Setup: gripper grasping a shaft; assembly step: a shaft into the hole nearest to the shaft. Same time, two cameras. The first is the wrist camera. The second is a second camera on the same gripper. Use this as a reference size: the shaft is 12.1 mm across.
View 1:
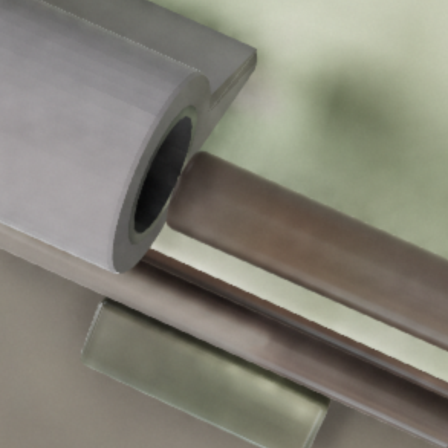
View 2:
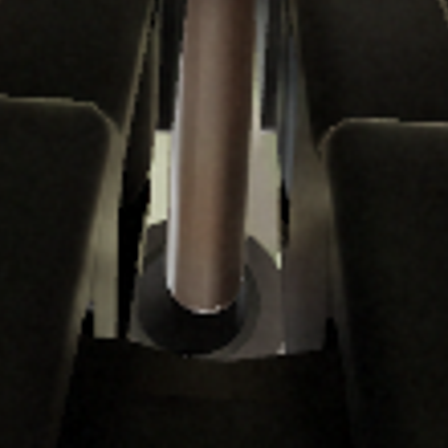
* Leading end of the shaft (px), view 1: [181, 187]
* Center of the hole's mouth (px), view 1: [163, 175]
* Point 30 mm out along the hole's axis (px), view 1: [359, 262]
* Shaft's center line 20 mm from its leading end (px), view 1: [310, 244]
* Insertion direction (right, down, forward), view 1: [-0.91, -0.41, 0.01]
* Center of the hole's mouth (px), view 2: [191, 297]
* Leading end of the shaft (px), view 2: [204, 278]
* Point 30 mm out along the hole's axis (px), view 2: [194, 133]
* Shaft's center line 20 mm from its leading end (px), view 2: [209, 169]
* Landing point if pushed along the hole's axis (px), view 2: [204, 291]
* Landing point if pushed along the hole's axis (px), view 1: [165, 179]
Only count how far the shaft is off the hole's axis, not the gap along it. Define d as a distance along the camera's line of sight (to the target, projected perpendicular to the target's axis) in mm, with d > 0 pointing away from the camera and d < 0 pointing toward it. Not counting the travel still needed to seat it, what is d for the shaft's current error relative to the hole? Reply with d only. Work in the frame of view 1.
2.2
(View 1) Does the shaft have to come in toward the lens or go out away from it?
in
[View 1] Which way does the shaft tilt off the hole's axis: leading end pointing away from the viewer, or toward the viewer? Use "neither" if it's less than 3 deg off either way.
neither
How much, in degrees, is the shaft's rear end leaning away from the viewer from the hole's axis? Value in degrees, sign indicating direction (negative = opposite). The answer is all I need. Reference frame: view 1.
1
